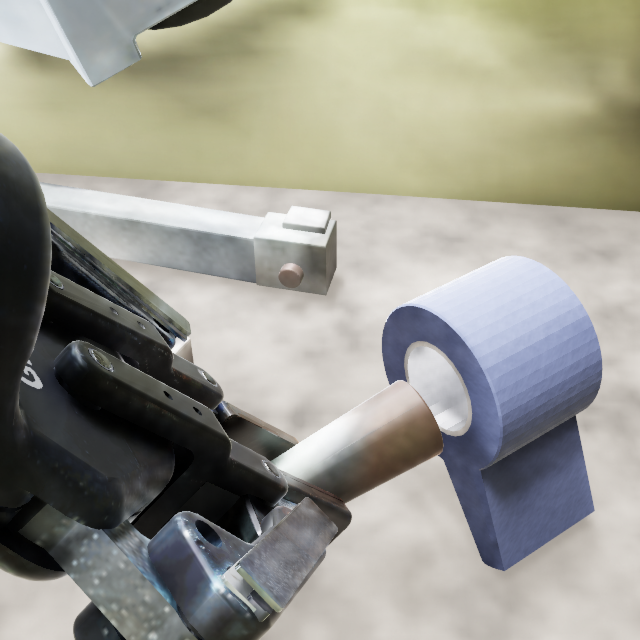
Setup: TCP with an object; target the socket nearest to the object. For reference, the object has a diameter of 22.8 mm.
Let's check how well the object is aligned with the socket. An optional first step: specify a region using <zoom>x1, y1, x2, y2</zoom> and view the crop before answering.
<zoom>290, 330, 600, 640</zoom>
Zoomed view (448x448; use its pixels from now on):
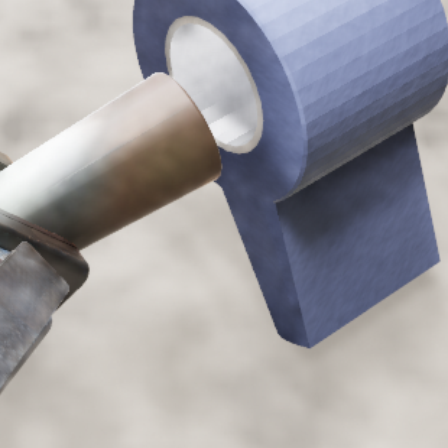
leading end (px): (188, 124)
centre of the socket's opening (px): (212, 85)
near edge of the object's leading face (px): (205, 116)
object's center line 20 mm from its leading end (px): (98, 176)
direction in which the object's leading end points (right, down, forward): [0.85, -0.46, 0.25]
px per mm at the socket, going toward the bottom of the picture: 5.3
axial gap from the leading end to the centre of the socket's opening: 0.008 m
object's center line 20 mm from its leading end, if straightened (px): (103, 170)
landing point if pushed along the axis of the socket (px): (222, 106)

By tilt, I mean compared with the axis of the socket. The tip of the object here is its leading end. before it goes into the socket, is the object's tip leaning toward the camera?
yes

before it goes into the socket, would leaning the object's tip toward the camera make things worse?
yes

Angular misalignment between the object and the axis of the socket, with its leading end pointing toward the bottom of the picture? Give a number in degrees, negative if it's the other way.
-1.8

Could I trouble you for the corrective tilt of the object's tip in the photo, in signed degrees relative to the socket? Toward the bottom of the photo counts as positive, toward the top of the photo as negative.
+1.8°

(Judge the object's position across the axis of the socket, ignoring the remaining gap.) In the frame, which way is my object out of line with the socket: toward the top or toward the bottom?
bottom
